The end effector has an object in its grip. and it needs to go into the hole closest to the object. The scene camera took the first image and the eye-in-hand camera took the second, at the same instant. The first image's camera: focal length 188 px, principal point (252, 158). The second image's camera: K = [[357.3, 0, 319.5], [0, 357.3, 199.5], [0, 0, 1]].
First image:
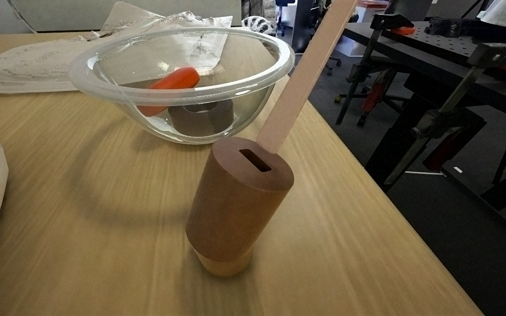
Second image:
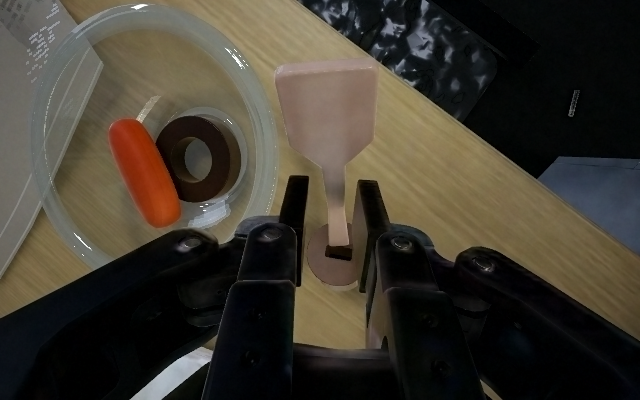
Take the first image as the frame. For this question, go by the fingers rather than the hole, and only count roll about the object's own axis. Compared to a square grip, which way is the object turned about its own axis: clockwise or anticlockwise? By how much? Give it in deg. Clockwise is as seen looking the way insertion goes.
Anticlockwise, 6°

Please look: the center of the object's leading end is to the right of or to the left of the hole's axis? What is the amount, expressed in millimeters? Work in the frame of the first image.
Right, 2 mm

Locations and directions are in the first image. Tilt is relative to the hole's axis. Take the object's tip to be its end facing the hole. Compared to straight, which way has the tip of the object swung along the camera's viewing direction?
Toward the camera

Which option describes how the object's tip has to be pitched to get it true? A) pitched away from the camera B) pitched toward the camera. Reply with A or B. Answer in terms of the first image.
A

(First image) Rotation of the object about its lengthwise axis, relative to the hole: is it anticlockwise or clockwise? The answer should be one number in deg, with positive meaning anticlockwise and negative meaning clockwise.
+14

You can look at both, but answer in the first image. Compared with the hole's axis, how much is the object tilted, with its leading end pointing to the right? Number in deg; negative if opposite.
-2

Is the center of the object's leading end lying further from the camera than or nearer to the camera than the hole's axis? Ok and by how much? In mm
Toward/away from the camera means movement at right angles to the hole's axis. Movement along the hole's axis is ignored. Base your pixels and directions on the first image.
Further, 4 mm
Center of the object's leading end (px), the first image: (265, 149)
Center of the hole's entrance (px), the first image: (255, 159)
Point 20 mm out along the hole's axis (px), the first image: (275, 118)
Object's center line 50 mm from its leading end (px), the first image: (332, 25)
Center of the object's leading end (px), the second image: (338, 243)
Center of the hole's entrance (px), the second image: (338, 252)
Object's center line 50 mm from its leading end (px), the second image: (336, 216)
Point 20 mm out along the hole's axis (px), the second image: (337, 246)
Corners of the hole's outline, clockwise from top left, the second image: (326, 244), (353, 249), (351, 261), (324, 256)
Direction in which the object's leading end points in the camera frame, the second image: [0.07, 0.36, 0.93]
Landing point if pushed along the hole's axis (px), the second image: (339, 245)
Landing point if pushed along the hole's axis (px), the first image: (260, 157)

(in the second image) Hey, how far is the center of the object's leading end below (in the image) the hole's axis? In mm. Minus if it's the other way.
-5

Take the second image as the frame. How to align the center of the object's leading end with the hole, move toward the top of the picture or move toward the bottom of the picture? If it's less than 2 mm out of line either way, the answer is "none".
Down
